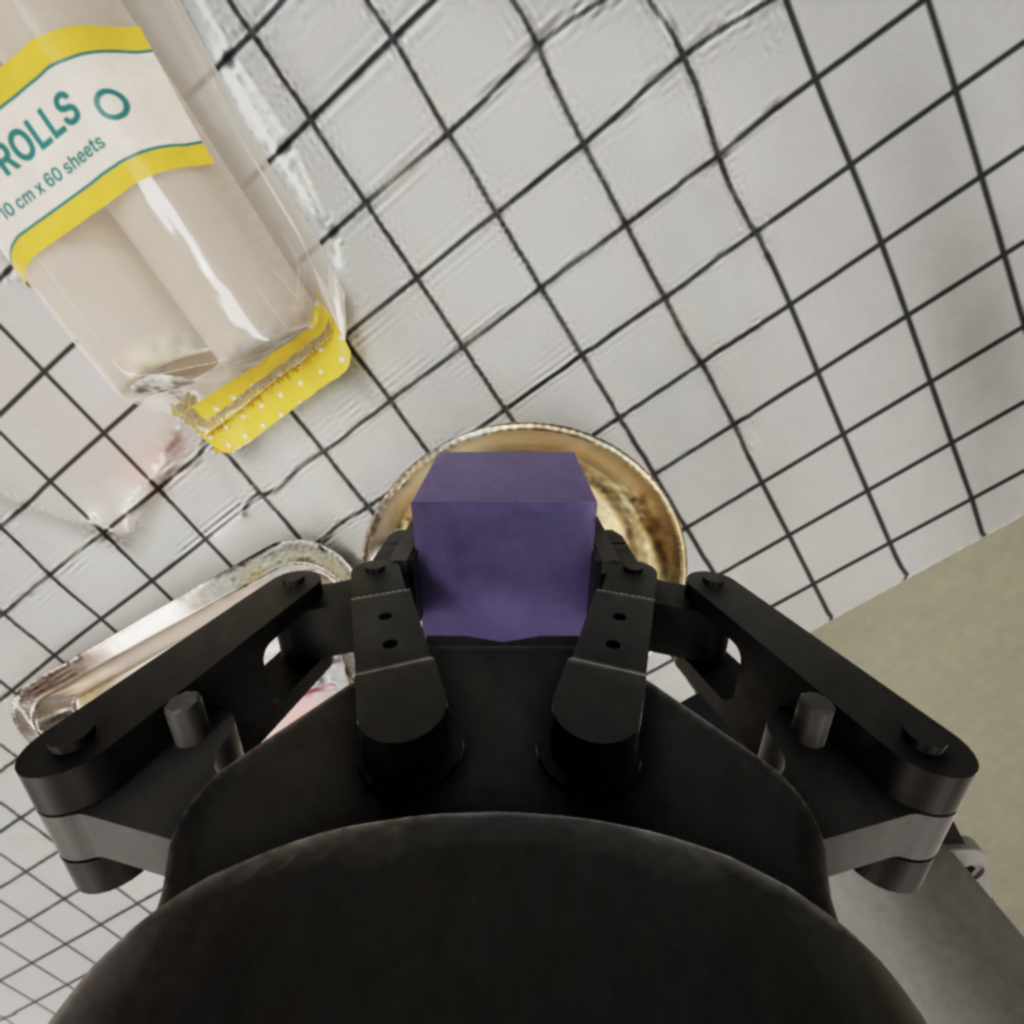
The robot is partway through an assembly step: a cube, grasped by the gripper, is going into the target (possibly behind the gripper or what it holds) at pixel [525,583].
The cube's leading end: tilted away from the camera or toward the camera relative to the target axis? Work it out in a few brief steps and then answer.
If it were straight, the cube would be seen about 19° from end-on
It's seen about 23° from end-on
Its tail end leans 23 - 19 = 4° away from the camera, so its leading end points toward the camera
So: toward
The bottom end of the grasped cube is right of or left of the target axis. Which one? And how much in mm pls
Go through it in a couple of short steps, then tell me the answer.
Leading end at [506, 512], target at [525, 583]
Gap along the axis ≈ 7.0 mm
Pushed straight in, it lands at [506, 507]
Its miss has a component of 18.1 px left
Scale that way ≈ 2.34 px/mm
Offset = 18.1 / 2.34 = 7.7 mm
So: left, 7.7 mm
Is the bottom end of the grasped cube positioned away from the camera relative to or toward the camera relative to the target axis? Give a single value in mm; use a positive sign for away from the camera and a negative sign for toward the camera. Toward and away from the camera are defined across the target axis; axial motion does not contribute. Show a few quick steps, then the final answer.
Leading end at [506, 512], target at [525, 583]
Gap along the axis ≈ 7.0 mm
Pushed straight in, it lands at [506, 507]
Its miss has a component of 75.9 px toward the camera
Scale that way ≈ 2.16 px/mm
Offset = 75.9 / 2.16 = 35.1 mm
So: -35.1
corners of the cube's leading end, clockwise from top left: [437, 451], [574, 451], [568, 567], [446, 568]
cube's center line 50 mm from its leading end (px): [504, 579]
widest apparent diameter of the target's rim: 309 px
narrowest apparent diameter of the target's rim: 271 px
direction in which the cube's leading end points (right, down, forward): [0.00, -0.39, 0.92]
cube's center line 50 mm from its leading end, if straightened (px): [503, 567]
